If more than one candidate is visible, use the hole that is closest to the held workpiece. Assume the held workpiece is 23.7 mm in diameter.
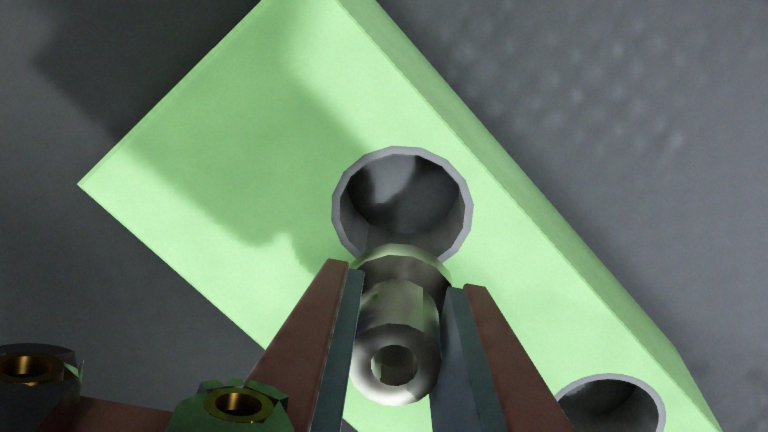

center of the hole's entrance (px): x=401, y=212
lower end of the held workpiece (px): x=397, y=298
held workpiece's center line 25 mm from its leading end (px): x=393, y=359
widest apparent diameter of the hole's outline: 127 px
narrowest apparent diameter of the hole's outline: 112 px
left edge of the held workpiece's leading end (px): x=338, y=295
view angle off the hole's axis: 25°
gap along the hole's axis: 0.0108 m
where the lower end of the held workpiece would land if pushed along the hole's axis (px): x=398, y=271
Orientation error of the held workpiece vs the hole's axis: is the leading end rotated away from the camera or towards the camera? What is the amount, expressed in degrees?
away, 7°
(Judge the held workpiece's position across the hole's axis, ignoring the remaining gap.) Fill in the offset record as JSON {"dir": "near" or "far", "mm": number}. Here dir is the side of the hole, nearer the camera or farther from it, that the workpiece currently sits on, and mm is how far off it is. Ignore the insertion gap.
{"dir": "far", "mm": 14.3}
